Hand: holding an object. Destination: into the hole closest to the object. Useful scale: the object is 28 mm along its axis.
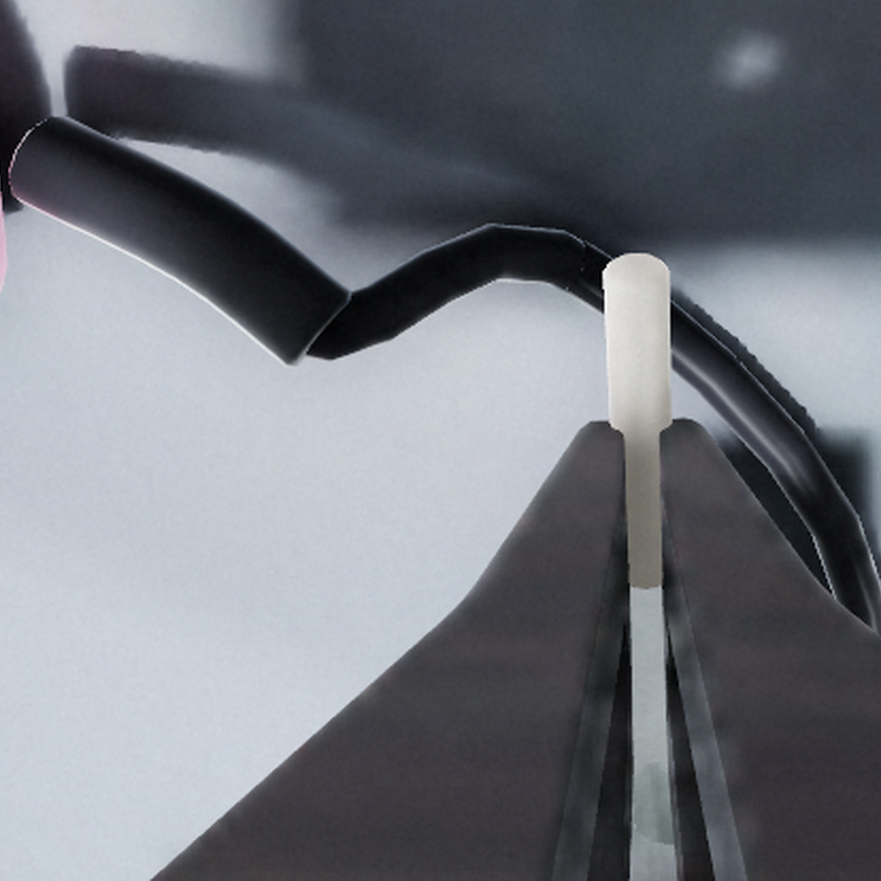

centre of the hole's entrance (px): [676, 799]
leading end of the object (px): [645, 573]
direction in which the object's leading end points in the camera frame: [0.02, 0.88, 0.47]
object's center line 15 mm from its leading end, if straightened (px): [630, 418]
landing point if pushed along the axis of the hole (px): [669, 803]
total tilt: 3°
